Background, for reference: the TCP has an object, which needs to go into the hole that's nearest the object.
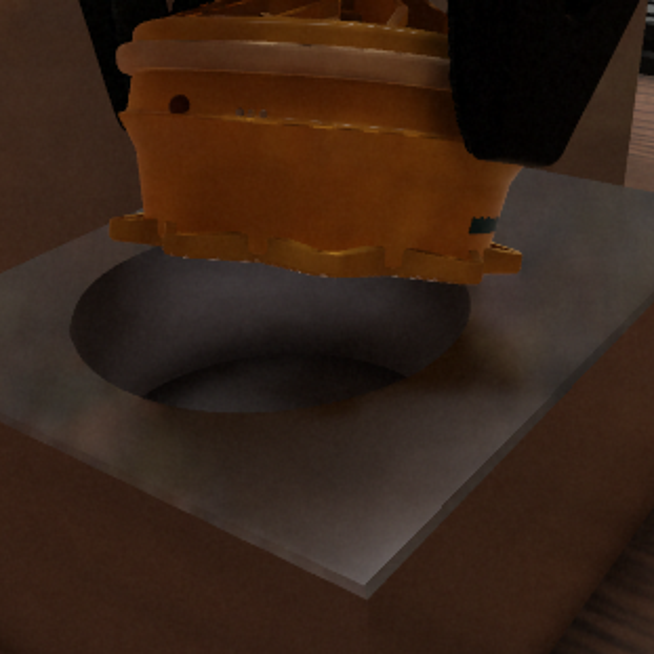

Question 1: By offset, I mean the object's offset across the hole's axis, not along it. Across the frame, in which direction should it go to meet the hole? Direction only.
left
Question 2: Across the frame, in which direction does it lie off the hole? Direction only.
right
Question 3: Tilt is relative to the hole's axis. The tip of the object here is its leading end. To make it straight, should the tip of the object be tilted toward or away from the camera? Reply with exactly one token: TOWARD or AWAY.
AWAY
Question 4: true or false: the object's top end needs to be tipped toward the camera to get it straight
true
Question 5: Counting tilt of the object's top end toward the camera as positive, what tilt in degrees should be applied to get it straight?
17.5°
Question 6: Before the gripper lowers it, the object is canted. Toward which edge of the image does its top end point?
Right
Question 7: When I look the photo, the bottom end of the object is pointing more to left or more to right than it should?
left
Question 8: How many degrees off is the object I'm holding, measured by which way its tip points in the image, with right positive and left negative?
-7.9°
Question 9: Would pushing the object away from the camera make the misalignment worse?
No
